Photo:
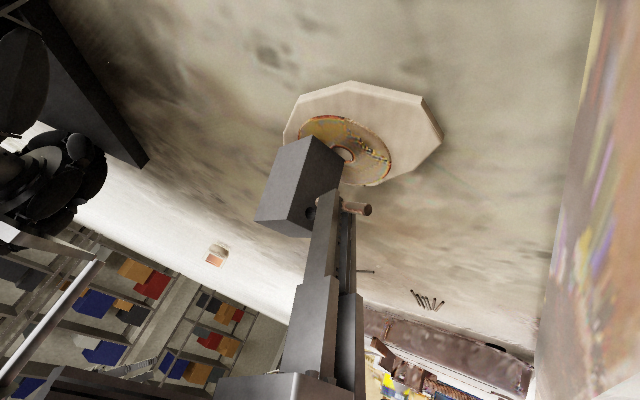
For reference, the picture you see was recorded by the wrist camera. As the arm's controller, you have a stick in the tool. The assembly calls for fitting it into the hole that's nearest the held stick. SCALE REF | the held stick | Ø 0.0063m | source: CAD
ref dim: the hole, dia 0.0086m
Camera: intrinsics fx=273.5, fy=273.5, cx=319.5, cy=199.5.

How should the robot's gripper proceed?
Swing the stick's back end 9° toward the top of the picture and 7° away from the viewer, pivoting on its leading end. Move the stick 6.7 mm toward the bottom of the picture and 3.0 mm toward the viewer. Then slide it straight in.
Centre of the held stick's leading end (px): x=318, y=202
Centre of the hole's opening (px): x=310, y=213
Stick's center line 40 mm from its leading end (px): x=363, y=209
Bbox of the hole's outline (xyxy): [305, 206, 315, 220]
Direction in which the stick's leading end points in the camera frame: [-0.58, -0.08, 0.81]
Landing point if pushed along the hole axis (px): x=312, y=202
